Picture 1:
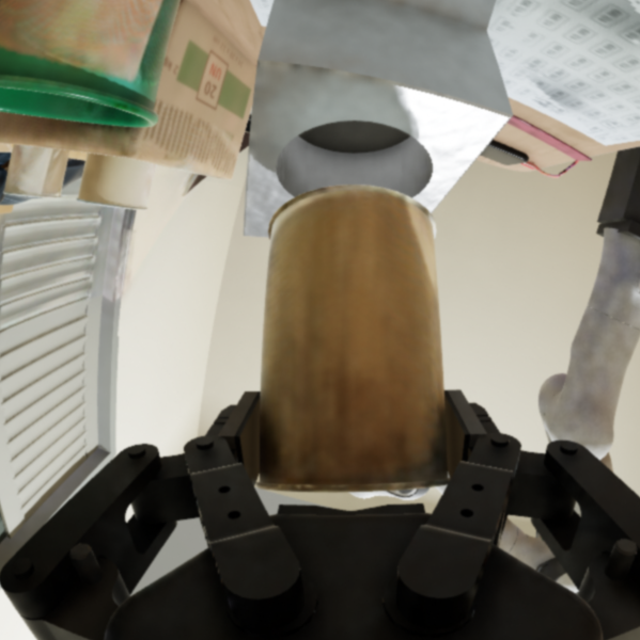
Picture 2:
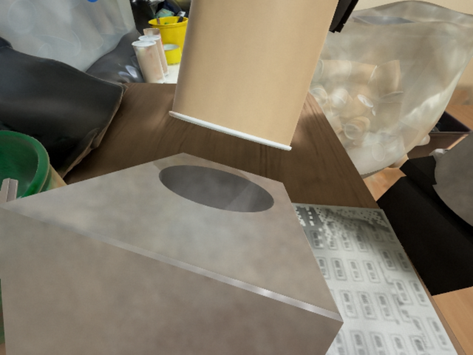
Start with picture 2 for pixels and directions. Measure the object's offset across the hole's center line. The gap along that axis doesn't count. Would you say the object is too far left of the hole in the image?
Yes
